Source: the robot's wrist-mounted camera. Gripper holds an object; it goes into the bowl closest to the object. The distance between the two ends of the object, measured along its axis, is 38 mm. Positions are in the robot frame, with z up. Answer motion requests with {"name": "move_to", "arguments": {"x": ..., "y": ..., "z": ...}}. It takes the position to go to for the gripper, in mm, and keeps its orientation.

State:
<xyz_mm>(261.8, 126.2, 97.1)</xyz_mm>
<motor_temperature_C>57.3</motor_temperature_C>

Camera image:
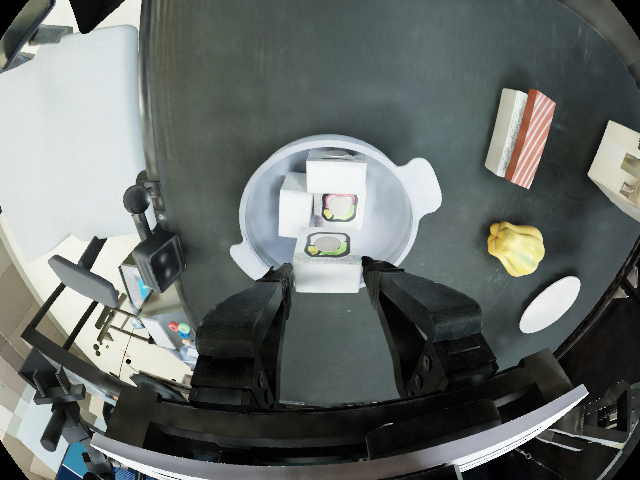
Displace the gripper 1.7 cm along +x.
{"name": "move_to", "arguments": {"x": 278.8, "y": 126.2, "z": 97.1}}

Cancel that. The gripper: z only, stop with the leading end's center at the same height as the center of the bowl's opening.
{"name": "move_to", "arguments": {"x": 261.8, "y": 126.2, "z": 95.5}}

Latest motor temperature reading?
57.3 C
